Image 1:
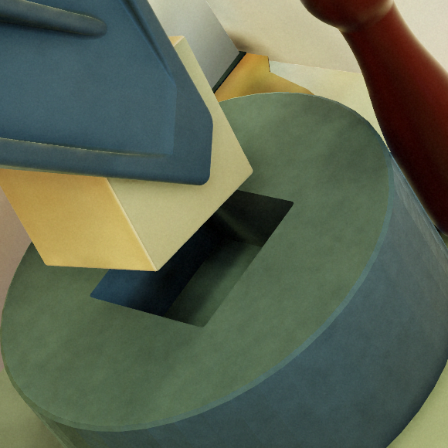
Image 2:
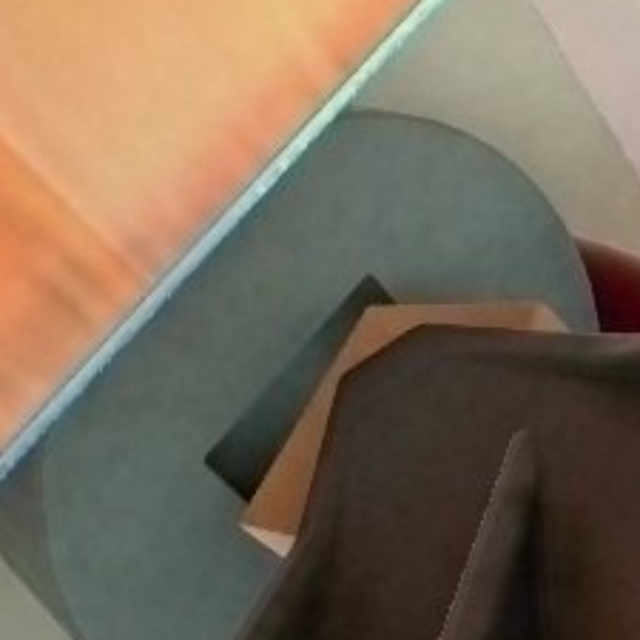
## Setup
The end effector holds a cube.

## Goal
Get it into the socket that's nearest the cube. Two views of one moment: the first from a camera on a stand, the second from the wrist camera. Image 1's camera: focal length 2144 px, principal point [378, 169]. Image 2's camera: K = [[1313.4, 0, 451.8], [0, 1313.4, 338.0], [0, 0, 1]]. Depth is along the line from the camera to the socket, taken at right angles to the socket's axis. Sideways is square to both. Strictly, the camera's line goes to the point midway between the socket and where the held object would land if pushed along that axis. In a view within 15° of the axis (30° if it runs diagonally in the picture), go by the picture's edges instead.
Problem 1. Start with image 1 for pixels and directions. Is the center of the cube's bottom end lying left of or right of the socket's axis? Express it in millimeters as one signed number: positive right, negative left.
-2.8
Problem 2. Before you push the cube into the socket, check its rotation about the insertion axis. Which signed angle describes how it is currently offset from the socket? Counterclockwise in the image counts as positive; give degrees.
+5°
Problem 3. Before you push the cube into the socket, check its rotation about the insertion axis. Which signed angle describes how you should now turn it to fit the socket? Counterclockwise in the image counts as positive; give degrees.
-5°
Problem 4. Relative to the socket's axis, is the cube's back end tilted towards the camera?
no
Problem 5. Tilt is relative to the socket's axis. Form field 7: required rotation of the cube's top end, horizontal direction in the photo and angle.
Left, 7°
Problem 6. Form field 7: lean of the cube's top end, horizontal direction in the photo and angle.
Right, 7°
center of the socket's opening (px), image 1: [191, 249]
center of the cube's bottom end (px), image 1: [149, 219]
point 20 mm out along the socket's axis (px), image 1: [138, 176]
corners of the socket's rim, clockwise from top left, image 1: [179, 177], [295, 202], [203, 328], [88, 296]
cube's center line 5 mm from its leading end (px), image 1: [137, 196]
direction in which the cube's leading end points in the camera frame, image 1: [0.38, 0.81, 0.45]
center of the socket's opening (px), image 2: [359, 440]
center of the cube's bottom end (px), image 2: [391, 480]
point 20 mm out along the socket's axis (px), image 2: [454, 492]
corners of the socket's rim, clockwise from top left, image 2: [369, 271], [495, 423], [350, 599], [201, 460]
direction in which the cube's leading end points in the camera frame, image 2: [-0.63, -0.01, 0.78]
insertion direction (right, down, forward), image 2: [-0.58, -0.23, 0.78]
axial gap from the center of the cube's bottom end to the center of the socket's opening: 11.3 mm
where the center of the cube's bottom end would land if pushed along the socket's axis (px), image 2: [341, 452]
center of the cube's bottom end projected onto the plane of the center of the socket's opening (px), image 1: [179, 259]
